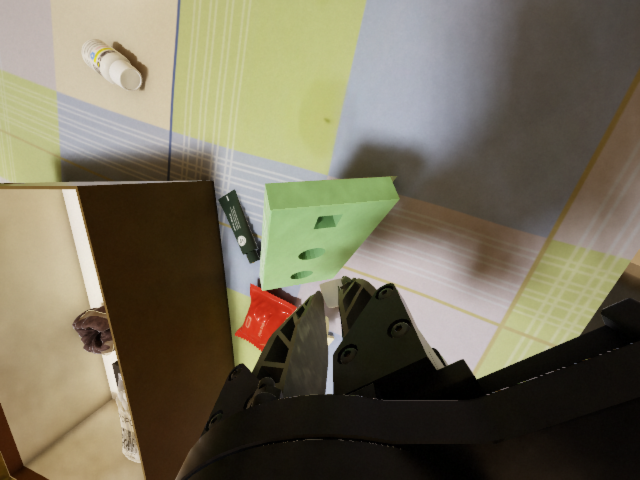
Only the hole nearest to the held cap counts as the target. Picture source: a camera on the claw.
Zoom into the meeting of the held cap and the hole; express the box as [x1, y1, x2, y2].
[280, 190, 400, 310]
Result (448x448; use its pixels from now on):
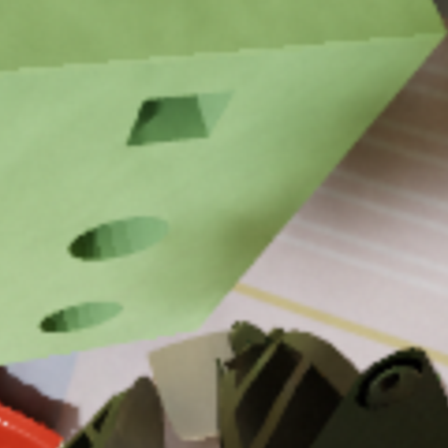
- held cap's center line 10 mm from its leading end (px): (212, 407)
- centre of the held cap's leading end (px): (195, 342)
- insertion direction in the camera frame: [-0.24, -0.89, 0.39]
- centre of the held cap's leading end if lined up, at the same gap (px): (149, 362)
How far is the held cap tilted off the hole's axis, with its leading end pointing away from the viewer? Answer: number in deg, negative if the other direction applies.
-8
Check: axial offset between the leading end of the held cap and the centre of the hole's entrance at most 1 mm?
no
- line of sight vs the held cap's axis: 84 degrees
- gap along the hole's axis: 0.0214 m
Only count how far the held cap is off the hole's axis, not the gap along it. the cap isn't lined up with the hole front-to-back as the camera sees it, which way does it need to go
back, away from the camera
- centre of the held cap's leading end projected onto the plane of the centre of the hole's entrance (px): (161, 216)
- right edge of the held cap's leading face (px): (244, 329)
